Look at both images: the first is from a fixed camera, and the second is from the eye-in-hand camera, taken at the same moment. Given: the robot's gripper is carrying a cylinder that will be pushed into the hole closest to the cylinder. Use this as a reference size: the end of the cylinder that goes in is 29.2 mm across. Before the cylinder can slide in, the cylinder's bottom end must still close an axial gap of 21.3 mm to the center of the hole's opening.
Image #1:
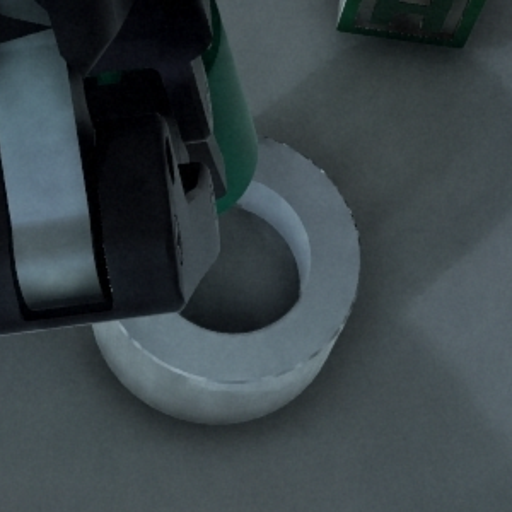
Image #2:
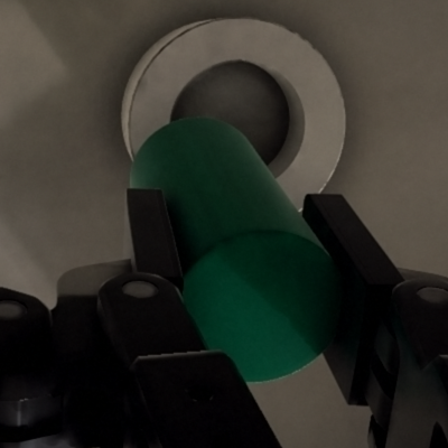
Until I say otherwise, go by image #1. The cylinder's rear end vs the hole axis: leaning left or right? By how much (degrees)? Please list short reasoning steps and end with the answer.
Leading end at [184, 153]
10 mm back along its center line: [176, 135]
If it were straight, that would be at [188, 132]
The difference has a component of 11.2 px left
At about 5.41 px/mm, that's 11.2 / 5.41 = 2.1 mm
Its rear end leans asin(2.1 / 10) = 12° that way, so its leading end points right
=> left, 12°

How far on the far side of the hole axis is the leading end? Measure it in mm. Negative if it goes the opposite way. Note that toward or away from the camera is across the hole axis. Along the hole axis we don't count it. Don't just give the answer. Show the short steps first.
Leading end at [184, 153], hole at [229, 253]
Gap along the axis ≈ 21.3 mm
Pushed straight in, it lands at [176, 194]
Its miss has a component of 44.6 px to the far side
Scale that way ≈ 4.67 px/mm
Offset = 44.6 / 4.67 = 9.6 mm
=> 9.6

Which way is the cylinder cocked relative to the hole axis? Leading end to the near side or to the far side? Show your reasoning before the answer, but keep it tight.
Leading end at [184, 153]
10 mm back along its center line: [176, 135]
If it were straight, that would be at [188, 132]
The difference has a component of 5.5 px to the near side
At about 4.99 px/mm, that's 5.5 / 4.99 = 1.1 mm
Its rear end leans asin(1.1 / 10) = 6° that way, so its leading end points to the far side
=> far side

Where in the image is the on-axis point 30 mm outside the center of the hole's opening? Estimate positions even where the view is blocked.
[245, 198]

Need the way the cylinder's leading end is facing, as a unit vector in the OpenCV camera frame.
[0.15, 0.20, 0.97]

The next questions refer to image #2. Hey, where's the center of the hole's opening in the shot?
[237, 126]

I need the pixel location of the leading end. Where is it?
[193, 176]

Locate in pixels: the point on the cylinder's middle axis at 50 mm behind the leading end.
[239, 283]

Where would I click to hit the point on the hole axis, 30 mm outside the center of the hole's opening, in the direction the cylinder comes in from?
[262, 139]

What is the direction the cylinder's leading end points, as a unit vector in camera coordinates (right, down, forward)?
[-0.03, -0.35, 0.94]

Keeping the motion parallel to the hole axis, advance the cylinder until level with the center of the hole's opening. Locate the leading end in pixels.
[182, 163]

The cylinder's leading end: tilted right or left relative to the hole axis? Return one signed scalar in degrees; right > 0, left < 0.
-2

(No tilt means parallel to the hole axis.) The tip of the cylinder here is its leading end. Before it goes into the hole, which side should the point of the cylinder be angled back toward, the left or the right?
It should be angled back toward the right.

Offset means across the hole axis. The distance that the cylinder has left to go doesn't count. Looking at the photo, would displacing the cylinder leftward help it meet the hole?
No

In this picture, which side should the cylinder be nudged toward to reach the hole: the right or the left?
It should be nudged toward the right.
